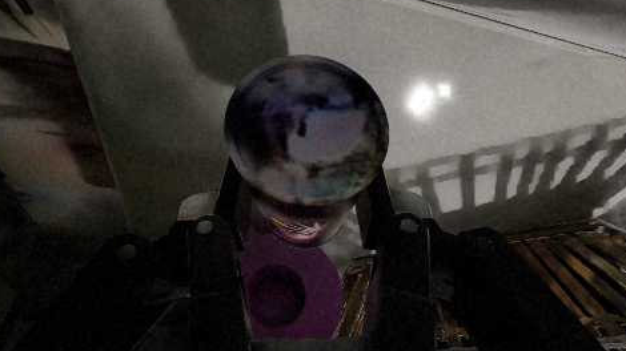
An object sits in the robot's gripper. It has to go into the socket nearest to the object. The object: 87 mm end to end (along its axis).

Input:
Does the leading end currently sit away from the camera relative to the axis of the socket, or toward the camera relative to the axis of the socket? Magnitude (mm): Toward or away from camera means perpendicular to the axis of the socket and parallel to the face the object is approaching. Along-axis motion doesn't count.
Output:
away, 11 mm
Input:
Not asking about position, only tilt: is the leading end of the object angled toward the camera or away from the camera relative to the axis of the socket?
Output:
away
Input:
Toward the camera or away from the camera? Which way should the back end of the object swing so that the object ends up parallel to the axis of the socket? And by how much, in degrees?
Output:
away, 19 degrees
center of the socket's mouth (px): [275, 293]
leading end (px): [303, 205]
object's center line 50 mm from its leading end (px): [304, 173]
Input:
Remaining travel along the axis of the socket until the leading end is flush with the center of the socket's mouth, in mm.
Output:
Can't tell exactly from this far: roughly 77 to 102 mm. A closer look would help.
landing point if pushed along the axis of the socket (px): [304, 274]
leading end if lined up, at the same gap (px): [260, 230]
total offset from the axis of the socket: 24 mm
